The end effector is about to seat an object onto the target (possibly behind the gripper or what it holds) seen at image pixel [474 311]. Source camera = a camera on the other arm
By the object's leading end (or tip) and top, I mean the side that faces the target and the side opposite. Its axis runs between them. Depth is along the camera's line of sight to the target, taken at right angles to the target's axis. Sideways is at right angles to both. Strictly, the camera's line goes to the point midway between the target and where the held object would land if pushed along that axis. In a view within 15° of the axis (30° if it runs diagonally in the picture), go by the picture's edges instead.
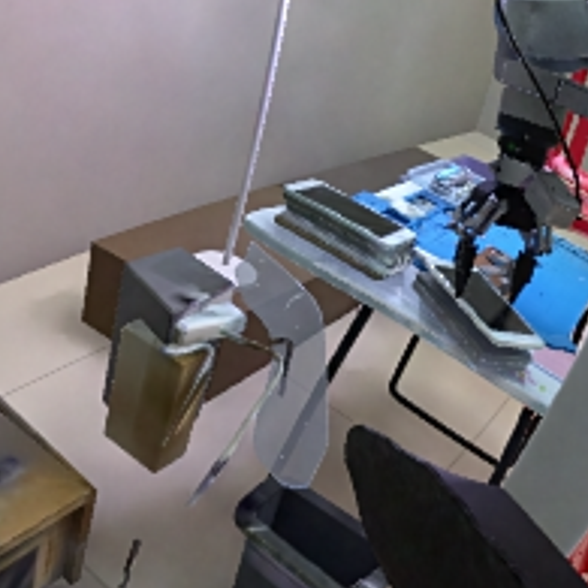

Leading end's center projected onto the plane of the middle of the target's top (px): (476, 314)
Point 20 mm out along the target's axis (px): (481, 296)

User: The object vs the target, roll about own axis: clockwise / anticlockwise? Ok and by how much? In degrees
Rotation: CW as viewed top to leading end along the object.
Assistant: 0 degrees

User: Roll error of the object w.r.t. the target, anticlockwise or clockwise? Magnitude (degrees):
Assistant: 0 degrees

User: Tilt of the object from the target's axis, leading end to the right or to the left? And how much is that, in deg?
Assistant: 0 degrees
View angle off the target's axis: 67 degrees
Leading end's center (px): (481, 304)
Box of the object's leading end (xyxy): [420, 261, 545, 351]
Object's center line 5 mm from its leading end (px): (483, 300)
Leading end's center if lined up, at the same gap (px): (479, 301)

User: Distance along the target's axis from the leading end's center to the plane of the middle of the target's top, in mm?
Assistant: Hard to tell from this far: about 0 to 33 mm. A closer look would settle it.

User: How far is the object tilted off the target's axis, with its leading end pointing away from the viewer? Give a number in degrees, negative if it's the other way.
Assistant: 0
